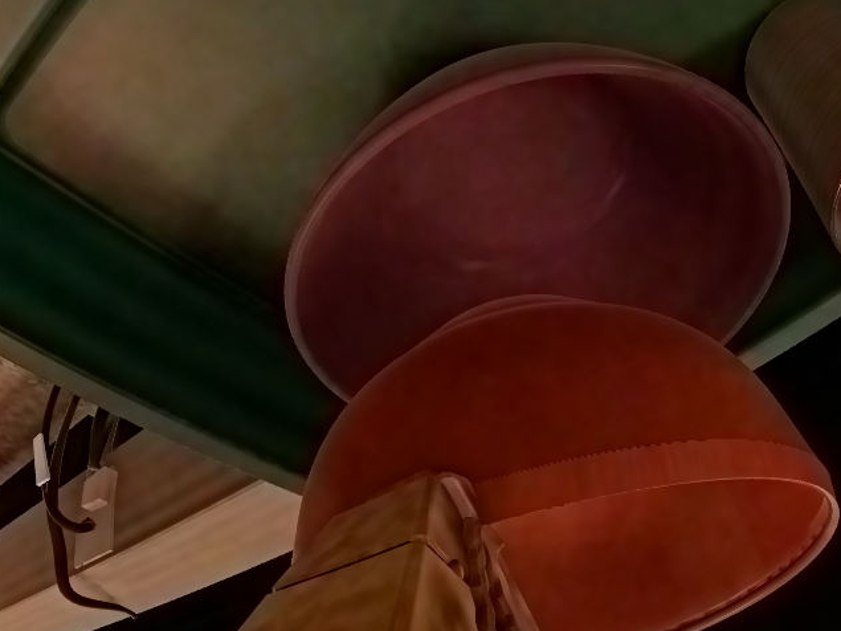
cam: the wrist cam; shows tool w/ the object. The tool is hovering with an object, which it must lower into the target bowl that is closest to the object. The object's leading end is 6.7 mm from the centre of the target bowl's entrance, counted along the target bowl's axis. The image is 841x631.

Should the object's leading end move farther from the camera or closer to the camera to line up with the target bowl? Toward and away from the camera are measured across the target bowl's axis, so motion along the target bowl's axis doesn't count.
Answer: Closer
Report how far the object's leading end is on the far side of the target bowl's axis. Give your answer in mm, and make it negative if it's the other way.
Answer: +18
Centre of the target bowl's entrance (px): [552, 296]
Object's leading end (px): [516, 362]
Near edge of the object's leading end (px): [494, 296]
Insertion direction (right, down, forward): [-0.09, -0.68, 0.73]
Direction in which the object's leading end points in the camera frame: [-0.10, -0.69, 0.72]
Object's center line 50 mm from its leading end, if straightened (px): [550, 505]
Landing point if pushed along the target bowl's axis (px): [512, 346]
